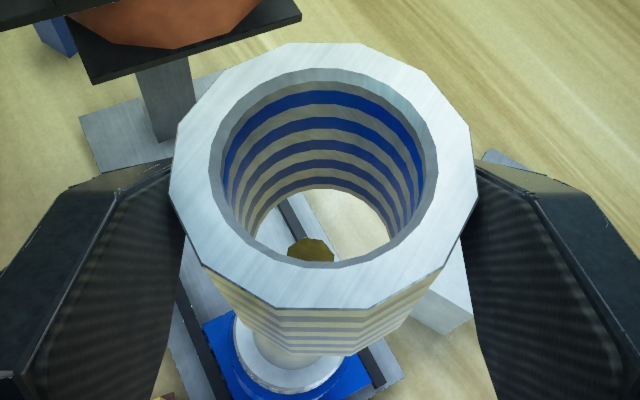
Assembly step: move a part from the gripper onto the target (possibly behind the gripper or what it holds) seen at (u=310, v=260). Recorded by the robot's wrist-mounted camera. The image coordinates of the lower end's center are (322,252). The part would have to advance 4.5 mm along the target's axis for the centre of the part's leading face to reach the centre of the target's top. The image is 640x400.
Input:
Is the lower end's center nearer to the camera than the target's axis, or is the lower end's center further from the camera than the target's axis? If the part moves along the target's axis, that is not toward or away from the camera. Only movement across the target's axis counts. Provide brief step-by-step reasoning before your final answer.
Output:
Lower end at (322,252), target at (310,260)
Gap along the axis ≈ 4.5 mm
Pushed straight on, it lands at (320,259)
Its miss has a component of 3.8 px further from the camera
Scale that way ≈ 3.95 px/mm
Offset = 3.8 / 3.95 = 1.0 mm
So: further
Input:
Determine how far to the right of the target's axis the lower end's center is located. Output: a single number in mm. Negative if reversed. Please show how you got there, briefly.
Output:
Lower end at (322,252), target at (310,260)
Gap along the axis ≈ 4.5 mm
Pushed straight on, it lands at (320,259)
Its miss has a component of 9.4 px to the right
Scale that way ≈ 4.18 px/mm
Offset = 9.4 / 4.18 = 2.2 mm
So: 2.2
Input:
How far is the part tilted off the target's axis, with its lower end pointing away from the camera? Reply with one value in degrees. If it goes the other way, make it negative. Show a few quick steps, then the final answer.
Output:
If it were straight, the part would be seen about 21° from end-on
It's seen about 19° from end-on
Its back end leans 21 - 19 = 2° nearer to the camera, so its lower end points further from the camera
So: 2
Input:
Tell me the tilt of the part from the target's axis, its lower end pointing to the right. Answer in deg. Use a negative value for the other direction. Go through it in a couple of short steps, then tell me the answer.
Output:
Lower end at (322,252)
30 mm back along its center line: (322,197)
If it were straight, that would be at (340,194)
The difference has a component of 16.4 px to the left
At about 5.63 px/mm, that's 16.4 / 5.63 = 2.9 mm
Its back end leans asin(2.9 / 30) = 6° that way, so its lower end points to the right
So: 6
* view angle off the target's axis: 20°
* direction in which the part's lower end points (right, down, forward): [0.00, 0.42, 0.91]
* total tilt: 6°
